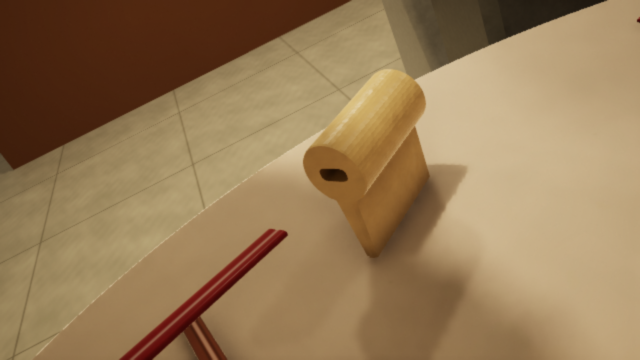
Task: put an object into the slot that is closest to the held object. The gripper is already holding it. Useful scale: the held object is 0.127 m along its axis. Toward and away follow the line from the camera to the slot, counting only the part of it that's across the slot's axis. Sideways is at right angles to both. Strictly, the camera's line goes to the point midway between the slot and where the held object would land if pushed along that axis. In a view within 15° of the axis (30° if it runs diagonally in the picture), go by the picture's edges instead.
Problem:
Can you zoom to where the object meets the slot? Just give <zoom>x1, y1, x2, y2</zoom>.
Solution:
<zoom>180, 120, 410, 350</zoom>
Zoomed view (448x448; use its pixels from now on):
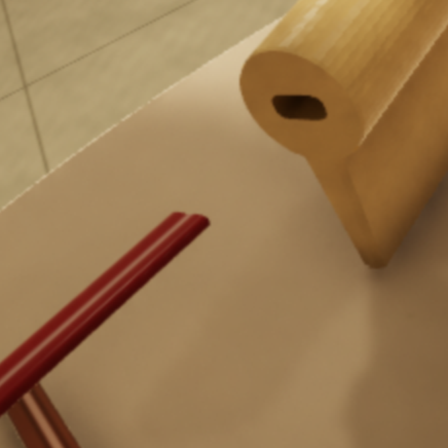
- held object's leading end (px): (190, 219)
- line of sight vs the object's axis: 55 degrees
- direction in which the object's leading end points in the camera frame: [0.57, -0.49, 0.66]
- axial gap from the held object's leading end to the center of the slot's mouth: 23.5 mm
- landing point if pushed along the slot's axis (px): (291, 95)
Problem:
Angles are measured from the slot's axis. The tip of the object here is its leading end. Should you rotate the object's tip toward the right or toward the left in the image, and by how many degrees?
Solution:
Toward the left, 7°
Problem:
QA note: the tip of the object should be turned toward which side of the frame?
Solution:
Left
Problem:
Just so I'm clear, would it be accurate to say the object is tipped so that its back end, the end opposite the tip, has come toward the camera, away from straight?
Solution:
Yes
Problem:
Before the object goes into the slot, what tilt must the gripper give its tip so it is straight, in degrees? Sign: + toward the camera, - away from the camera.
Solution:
+5°
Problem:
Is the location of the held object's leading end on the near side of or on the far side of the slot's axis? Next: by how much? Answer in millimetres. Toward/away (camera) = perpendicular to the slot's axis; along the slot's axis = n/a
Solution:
0.9 mm to the near side
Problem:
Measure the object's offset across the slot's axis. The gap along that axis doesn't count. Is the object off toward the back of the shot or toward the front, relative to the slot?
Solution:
Toward the front
